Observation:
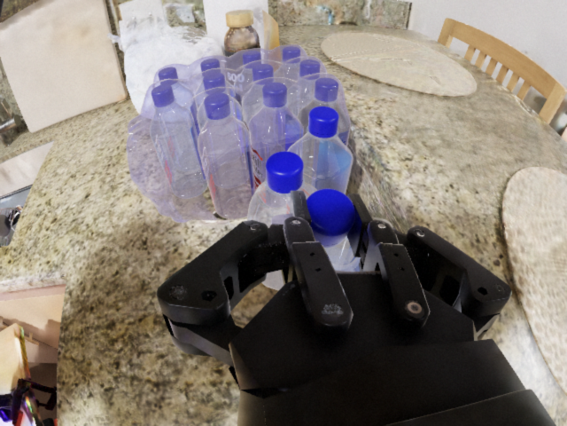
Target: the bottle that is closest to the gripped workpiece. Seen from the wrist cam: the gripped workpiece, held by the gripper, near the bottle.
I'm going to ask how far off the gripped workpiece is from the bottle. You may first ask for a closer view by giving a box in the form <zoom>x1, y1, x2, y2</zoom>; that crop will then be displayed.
<zoom>260, 130, 410, 280</zoom>
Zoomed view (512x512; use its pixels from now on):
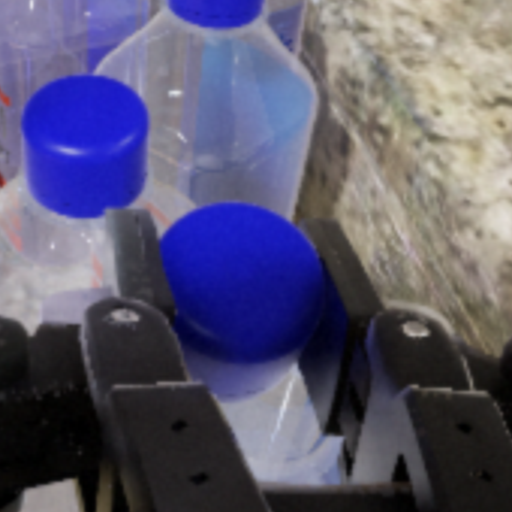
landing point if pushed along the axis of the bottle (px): (217, 346)
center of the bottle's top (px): (284, 360)
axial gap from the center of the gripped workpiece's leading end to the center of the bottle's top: 6.3 mm

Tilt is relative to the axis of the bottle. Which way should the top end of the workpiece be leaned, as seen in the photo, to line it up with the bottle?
Left

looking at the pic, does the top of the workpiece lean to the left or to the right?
right
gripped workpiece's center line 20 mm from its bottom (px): (242, 271)
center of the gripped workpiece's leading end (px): (220, 326)
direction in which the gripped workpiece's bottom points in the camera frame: [-0.04, 0.46, 0.88]

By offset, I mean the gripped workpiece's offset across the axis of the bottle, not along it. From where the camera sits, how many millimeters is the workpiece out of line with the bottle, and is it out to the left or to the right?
12.5 mm, to the left
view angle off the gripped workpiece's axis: 27°
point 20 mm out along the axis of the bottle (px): (303, 292)

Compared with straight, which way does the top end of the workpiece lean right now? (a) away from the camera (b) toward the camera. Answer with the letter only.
b

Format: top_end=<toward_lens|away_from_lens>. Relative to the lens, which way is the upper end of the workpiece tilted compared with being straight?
top_end=toward_lens
